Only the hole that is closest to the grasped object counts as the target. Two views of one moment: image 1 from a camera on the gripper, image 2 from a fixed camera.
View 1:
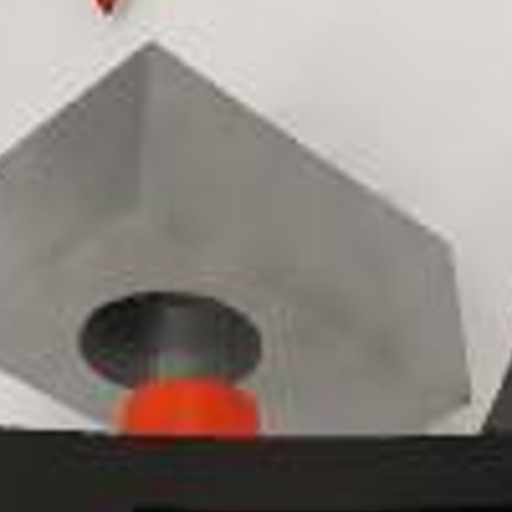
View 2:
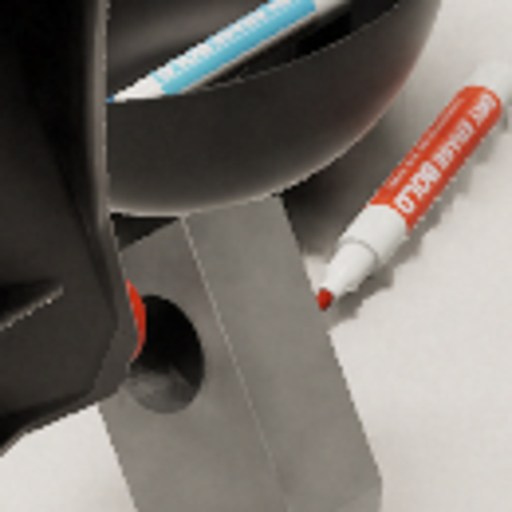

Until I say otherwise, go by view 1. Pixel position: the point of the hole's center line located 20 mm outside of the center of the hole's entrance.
(164, 470)
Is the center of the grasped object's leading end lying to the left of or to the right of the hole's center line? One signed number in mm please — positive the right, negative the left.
+3.0
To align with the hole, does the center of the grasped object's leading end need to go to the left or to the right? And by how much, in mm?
left, 3.0 mm
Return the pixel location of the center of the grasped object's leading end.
(191, 416)
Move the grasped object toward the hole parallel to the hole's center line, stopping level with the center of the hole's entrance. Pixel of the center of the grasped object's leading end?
(196, 275)
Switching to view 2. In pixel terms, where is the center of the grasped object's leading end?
(111, 317)
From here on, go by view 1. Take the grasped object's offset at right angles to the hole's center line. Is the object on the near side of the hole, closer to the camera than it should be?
Yes
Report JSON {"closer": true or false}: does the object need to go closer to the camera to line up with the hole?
{"closer": false}
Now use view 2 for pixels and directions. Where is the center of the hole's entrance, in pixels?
(155, 355)
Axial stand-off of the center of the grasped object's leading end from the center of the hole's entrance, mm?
21.9 mm
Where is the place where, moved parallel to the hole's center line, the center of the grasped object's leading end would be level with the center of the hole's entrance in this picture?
(190, 293)
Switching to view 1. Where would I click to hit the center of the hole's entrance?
(170, 347)
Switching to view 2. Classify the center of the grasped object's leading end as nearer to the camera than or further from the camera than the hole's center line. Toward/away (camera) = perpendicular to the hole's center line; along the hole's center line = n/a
nearer
